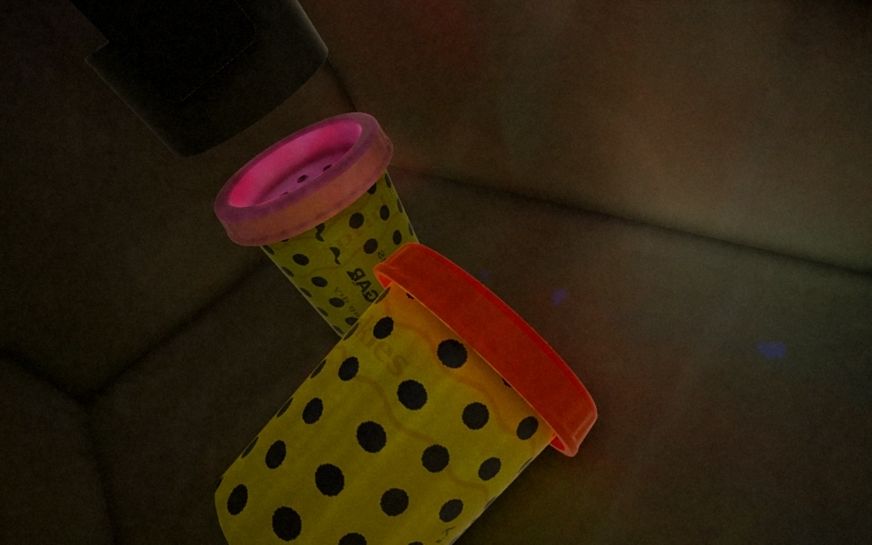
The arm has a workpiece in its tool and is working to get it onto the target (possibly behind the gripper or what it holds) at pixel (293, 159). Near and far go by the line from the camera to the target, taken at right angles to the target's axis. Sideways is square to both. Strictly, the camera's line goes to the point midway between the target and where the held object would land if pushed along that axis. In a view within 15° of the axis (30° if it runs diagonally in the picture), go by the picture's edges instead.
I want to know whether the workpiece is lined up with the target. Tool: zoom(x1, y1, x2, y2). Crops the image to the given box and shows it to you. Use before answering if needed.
zoom(100, 30, 420, 350)
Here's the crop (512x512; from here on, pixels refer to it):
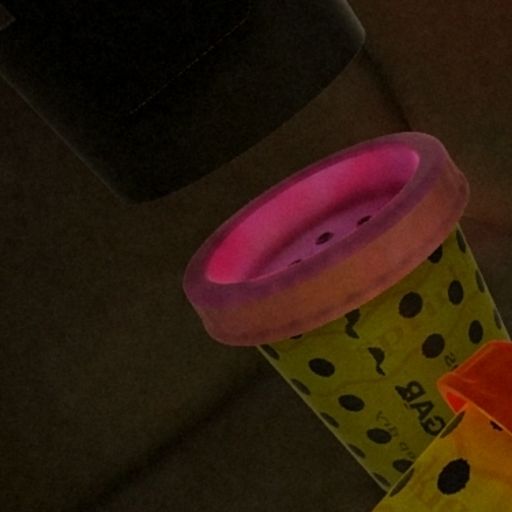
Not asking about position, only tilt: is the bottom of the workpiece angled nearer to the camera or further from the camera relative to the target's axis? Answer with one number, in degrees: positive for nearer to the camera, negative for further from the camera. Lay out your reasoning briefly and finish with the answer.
If it were straight, the workpiece would be seen about 80° from end-on
It's seen about 79° from end-on
Its top leans 80 - 79 = 1° nearer to the camera, so its bottom points further from the camera
So: -1
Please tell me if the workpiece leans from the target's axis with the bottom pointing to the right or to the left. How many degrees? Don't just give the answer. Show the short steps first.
Bottom at (243, 113)
10 mm back along its center line: (198, 55)
If it were straight, that would be at (203, 52)
The difference has a component of 6.2 px to the left
At about 6.77 px/mm, that's 6.2 / 6.77 = 0.9 mm
Its top leans asin(0.9 / 10) = 5° that way, so its bottom points to the right
So: Right, 5°
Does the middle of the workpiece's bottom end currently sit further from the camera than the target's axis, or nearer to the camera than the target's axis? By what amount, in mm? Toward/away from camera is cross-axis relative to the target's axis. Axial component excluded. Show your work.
Bottom at (243, 113), target at (309, 207)
Gap along the axis ≈ 17.7 mm
Pushed straight on, it lands at (305, 209)
Its miss has a component of 0.1 px nearer to the camera
Scale that way ≈ 1.81 px/mm
Offset = 0.1 / 1.81 = 0.1 mm
So: Nearer, 0.1 mm
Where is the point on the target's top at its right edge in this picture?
(434, 133)
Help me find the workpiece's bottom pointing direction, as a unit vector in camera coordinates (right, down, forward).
[0.45, 0.66, 0.60]
